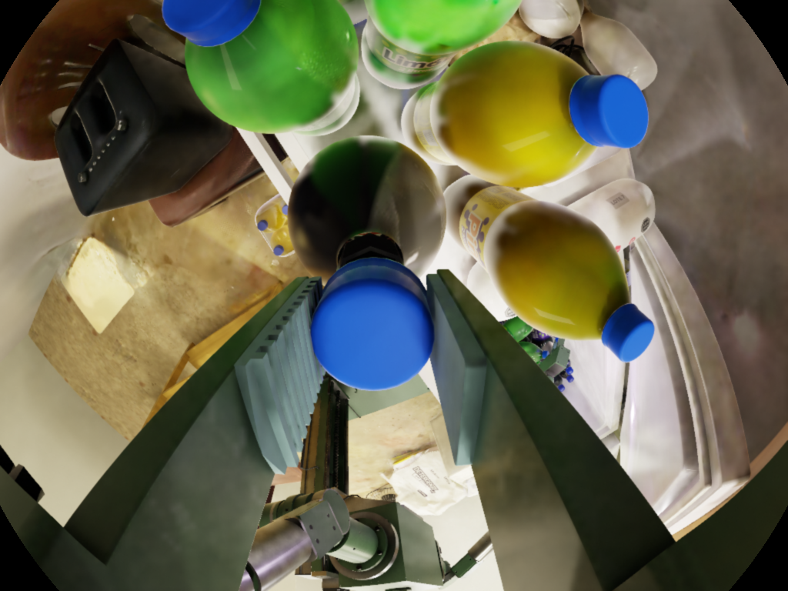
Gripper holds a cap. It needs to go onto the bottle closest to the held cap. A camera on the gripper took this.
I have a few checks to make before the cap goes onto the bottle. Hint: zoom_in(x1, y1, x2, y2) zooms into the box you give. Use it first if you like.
zoom_in(290, 230, 470, 410)
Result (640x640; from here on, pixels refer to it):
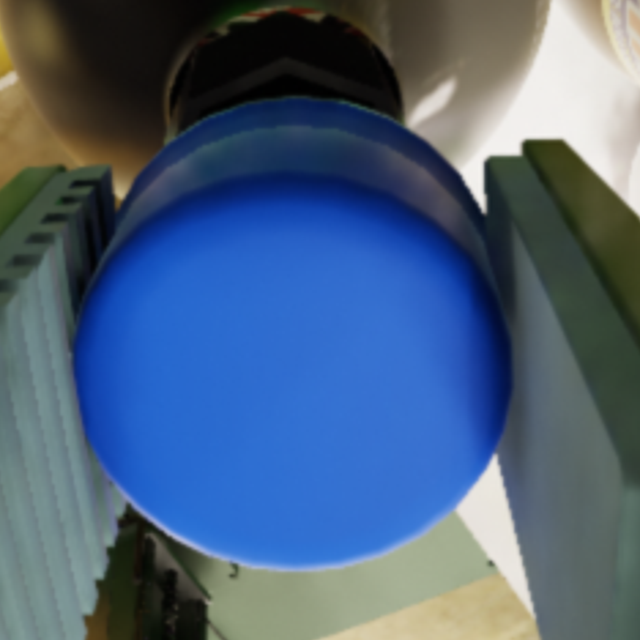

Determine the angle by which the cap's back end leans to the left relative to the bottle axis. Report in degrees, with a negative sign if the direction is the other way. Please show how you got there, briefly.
Leading end at [300, 291]
10 mm back along its center line: [295, 344]
If it were straight, that would be at [306, 364]
The difference has a component of 9.5 px to the left
At about 13.99 px/mm, that's 9.5 / 13.99 = 0.7 mm
Its back end leans asin(0.7 / 10) = 4° that way, so its leading end points to the right
Answer: +4

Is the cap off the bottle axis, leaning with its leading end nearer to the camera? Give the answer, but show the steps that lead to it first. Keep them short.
If it were straight, the cap would be seen about 32° from end-on
It's seen about 22° from end-on
Its back end leans 32 - 22 = 10° nearer to the camera, so its leading end points further from the camera
Answer: No

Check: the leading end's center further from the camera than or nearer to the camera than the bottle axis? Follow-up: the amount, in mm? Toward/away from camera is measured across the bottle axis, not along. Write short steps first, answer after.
Leading end at [300, 291], bottle at [290, 184]
Gap along the axis ≈ 19.1 mm
Pushed straight on, it lands at [291, 185]
Its miss has a component of 0.4 px further from the camera
Scale that way ≈ 9.46 px/mm
Offset = 0.4 / 9.46 = 0.0 mm
Answer: 0.0 mm
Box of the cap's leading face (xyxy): [105, 97, 495, 460]
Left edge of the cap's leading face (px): [106, 301]
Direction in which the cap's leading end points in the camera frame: [-0.02, -0.33, 0.94]
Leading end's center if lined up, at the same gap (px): [299, 290]
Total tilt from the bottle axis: 11°
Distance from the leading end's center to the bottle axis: 0.1 mm
